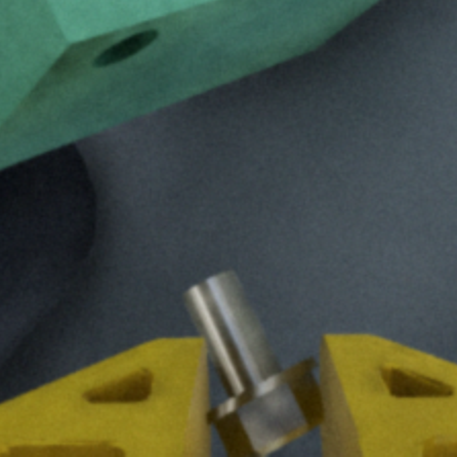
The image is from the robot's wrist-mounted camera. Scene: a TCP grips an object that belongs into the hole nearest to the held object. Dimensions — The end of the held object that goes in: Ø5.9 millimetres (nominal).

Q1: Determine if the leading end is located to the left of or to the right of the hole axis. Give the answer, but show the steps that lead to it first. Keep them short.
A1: Leading end at [207, 283], hole at [126, 48]
Gap along the axis ≈ 25.3 mm
Pushed straight in, it lands at [100, 69]
Its miss has a component of 32.3 px to the left
Scale that way ≈ 9.34 px/mm
Offset = 32.3 / 9.34 = 3.5 mm
=> left

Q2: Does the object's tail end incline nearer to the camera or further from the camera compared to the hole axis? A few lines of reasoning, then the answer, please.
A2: If it were straight, the object would be seen about 90° from end-on
It's seen about 83° from end-on
Its tail end leans 90 - 83 = 7° nearer to the camera, so its leading end points further from the camera
=> nearer

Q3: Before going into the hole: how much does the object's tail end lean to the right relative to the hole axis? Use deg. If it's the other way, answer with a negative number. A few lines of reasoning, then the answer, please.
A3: Leading end at [207, 283]
10 mm back along its center line: [252, 376]
If it were straight, that would be at [253, 375]
The difference has a component of 1.5 px to the left
At about 10.1 px/mm, that's 1.5 / 10.1 = 0.1 mm
Its tail end leans asin(0.1 / 10) = 1° that way, so its leading end points to the right
=> -1

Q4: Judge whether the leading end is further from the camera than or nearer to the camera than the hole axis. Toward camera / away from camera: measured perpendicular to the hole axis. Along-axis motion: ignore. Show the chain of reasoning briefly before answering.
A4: Leading end at [207, 283], hole at [126, 48]
Gap along the axis ≈ 25.3 mm
Pushed straight in, it lands at [100, 69]
Its miss has a component of 6.5 px further from the camera
Scale that way ≈ 2.17 px/mm
Offset = 6.5 / 2.17 = 3.0 mm
=> further
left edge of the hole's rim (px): [91, 66]
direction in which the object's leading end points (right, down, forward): [-0.44, -0.82, 0.36]
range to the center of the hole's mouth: 10.4 cm
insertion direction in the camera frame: [-0.46, -0.86, 0.23]
